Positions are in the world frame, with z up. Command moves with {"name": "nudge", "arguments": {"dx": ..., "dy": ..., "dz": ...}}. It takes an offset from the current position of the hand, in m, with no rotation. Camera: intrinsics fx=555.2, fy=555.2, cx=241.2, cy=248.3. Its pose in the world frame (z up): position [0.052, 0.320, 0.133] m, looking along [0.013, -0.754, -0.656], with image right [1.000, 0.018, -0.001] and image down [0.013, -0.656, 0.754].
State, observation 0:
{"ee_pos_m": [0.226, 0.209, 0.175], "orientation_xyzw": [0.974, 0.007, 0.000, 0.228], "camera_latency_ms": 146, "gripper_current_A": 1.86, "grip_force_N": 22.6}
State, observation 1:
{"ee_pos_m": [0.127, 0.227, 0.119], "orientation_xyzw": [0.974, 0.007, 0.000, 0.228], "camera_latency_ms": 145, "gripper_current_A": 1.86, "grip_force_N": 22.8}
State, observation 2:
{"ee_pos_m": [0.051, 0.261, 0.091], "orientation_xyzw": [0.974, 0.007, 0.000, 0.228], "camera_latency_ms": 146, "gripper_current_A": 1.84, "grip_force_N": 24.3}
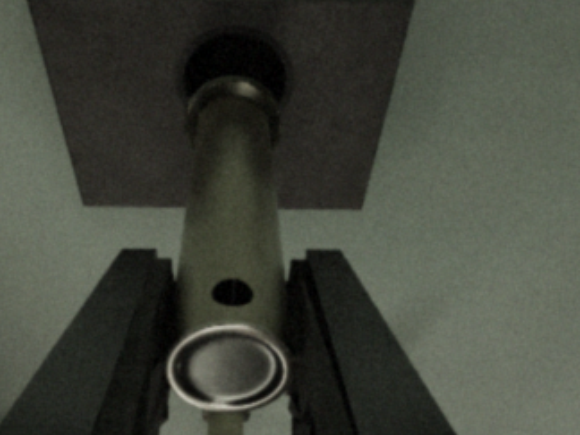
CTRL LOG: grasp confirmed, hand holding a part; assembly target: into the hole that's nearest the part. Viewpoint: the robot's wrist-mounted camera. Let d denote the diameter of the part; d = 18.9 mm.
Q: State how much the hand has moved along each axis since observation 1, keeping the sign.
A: [-0.076, 0.034, -0.028]
